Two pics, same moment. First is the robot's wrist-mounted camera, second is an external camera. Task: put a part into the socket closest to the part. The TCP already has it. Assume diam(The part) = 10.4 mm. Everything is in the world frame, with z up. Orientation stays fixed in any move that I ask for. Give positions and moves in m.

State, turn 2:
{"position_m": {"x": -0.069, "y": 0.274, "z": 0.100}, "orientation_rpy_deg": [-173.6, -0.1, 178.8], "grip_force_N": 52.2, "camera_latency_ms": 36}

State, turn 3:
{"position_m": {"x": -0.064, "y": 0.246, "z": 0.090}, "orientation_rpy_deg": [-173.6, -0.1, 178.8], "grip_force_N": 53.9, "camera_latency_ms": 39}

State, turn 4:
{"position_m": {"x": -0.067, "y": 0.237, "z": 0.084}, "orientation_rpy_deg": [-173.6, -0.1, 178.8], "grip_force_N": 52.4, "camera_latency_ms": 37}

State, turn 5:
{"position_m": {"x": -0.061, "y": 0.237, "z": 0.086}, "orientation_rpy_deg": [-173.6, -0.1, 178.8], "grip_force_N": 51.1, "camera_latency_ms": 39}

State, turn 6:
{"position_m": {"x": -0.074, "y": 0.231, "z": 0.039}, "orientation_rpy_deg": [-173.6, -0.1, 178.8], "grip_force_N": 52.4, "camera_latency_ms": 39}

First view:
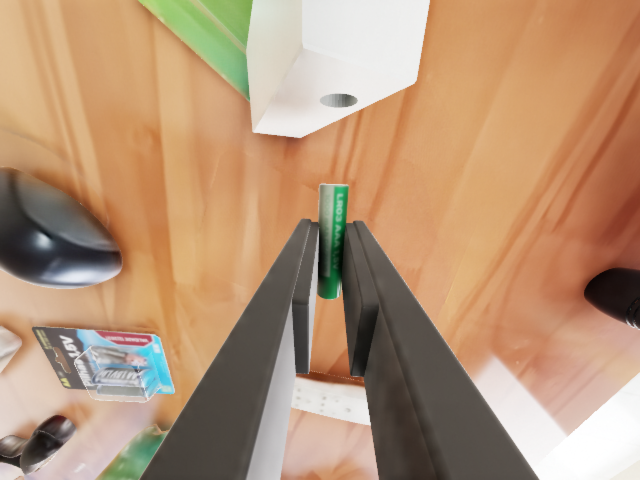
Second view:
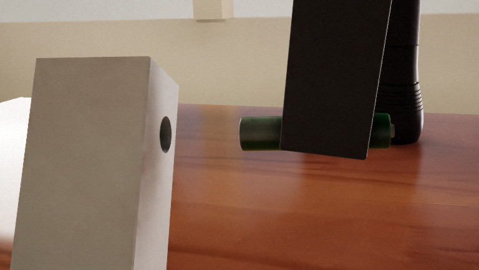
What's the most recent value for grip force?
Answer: 52.4 N
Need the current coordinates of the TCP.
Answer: {"x": -0.074, "y": 0.231, "z": 0.039}
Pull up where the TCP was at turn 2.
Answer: {"x": -0.069, "y": 0.274, "z": 0.100}
